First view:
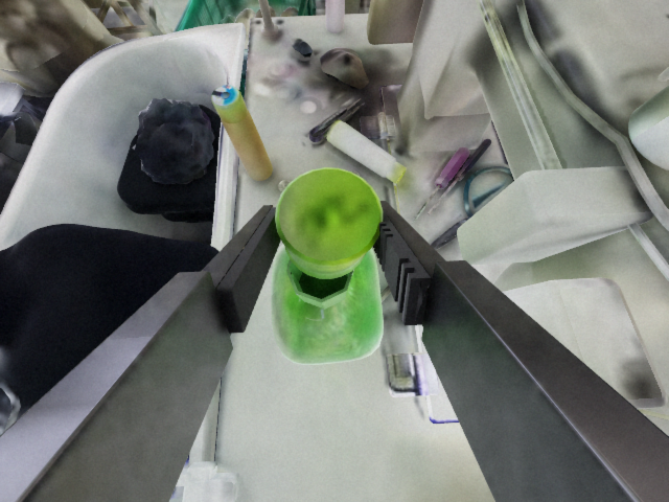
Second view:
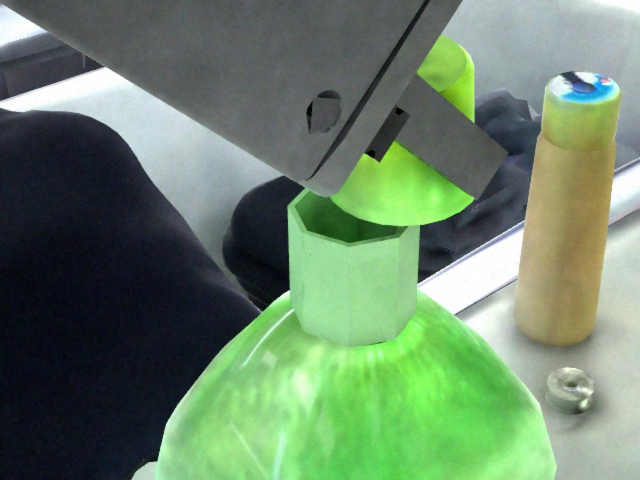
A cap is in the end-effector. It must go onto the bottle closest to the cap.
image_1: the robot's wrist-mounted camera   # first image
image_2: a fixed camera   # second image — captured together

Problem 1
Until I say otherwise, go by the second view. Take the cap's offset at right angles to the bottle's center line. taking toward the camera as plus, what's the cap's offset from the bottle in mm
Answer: -6 mm
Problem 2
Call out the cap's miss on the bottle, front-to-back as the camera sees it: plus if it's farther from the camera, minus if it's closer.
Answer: +6 mm
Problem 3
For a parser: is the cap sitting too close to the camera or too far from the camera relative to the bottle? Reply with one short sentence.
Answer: It is too far from the camera.
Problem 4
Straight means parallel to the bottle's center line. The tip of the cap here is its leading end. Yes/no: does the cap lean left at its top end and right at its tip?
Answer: yes
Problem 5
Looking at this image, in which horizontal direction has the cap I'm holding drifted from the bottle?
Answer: To the right.
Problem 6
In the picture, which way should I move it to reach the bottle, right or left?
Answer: left
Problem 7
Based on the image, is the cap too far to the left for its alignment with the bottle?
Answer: No
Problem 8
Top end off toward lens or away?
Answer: toward
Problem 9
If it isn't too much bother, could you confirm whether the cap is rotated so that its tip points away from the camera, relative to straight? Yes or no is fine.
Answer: Yes
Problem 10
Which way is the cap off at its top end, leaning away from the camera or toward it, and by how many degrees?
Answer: Toward the camera, 3.6°
